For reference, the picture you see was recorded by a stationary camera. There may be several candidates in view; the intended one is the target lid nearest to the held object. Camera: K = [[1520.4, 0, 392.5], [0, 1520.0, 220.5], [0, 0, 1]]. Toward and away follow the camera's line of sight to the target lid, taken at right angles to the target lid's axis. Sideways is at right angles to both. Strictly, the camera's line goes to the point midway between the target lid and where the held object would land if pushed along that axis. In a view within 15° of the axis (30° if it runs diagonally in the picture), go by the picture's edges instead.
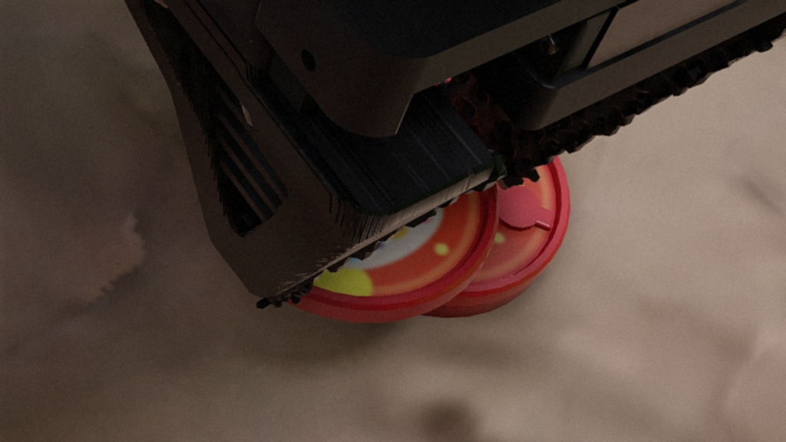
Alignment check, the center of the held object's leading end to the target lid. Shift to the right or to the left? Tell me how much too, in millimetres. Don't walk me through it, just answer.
right, 13.3 mm
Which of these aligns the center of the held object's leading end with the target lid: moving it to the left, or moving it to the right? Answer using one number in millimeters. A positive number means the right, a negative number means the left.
+13.3
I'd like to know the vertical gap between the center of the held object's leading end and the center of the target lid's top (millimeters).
13.4 mm
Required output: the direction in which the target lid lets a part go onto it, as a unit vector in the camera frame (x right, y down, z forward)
[-0.25, 0.51, 0.82]
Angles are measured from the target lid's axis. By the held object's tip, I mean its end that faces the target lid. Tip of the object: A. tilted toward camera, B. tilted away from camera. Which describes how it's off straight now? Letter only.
A
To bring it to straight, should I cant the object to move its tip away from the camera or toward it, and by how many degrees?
Tip away from the camera, 3°
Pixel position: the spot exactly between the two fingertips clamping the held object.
(363, 210)
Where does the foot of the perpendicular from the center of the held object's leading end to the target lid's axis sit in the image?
(466, 138)
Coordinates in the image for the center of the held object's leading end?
(353, 199)
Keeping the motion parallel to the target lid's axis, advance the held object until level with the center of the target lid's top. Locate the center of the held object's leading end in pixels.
(336, 238)
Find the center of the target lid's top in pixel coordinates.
(446, 177)
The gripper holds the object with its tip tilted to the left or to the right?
The tip is tilted to the right.
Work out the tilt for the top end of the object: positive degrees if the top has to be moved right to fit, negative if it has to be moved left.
+4°
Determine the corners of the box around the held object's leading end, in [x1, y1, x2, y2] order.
[208, 87, 493, 322]
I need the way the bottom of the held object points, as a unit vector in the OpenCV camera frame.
[-0.20, 0.58, 0.79]
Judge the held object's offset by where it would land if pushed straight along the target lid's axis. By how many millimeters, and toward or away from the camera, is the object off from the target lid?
22.8 mm toward the camera.
